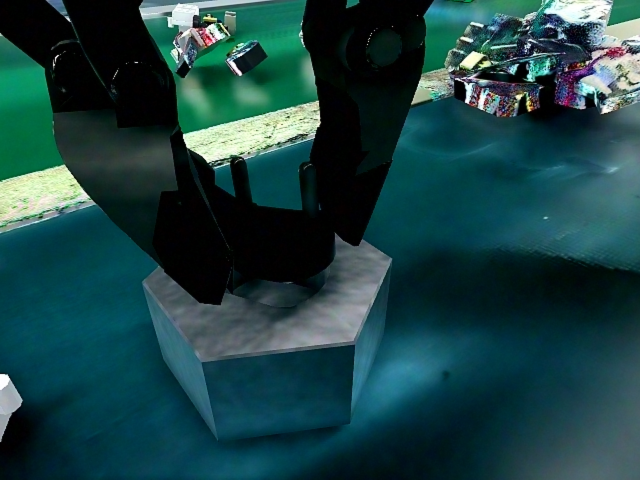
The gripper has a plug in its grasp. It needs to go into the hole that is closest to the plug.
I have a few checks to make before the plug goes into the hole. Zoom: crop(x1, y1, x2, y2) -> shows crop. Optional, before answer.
crop(160, 130, 410, 380)
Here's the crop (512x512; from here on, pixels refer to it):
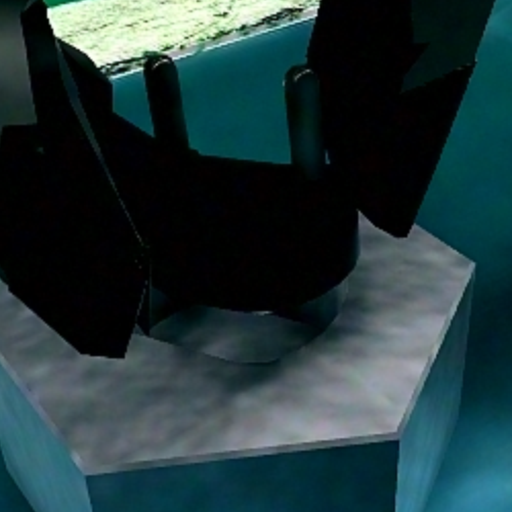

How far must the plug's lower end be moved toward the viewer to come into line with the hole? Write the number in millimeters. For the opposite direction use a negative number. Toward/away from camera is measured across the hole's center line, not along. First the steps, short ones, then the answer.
Leading end at [252, 259], hole at [227, 283]
Gap along the axis ≈ 6.3 mm
Pushed straight in, it lands at [254, 295]
Its miss has a component of 13.8 px toward the viewer
Scale that way ≈ 4.55 px/mm
Offset = 13.8 / 4.55 = 3.0 mm
Answer: -3.0

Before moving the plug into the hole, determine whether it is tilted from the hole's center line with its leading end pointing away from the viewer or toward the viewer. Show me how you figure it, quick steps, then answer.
Leading end at [252, 259]
20 mm back along its center line: [234, 121]
If it were straight, that would be at [245, 128]
The difference has a component of 8.0 px away from the viewer
At about 4.01 px/mm, that's 8.0 / 4.01 = 2.0 mm
Its top leans asin(2.0 / 20) = 6° that way, so its leading end points toward the viewer
Answer: Toward
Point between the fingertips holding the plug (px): [248, 248]
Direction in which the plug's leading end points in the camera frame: [0.07, 0.86, 0.50]
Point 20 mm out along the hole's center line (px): [217, 161]
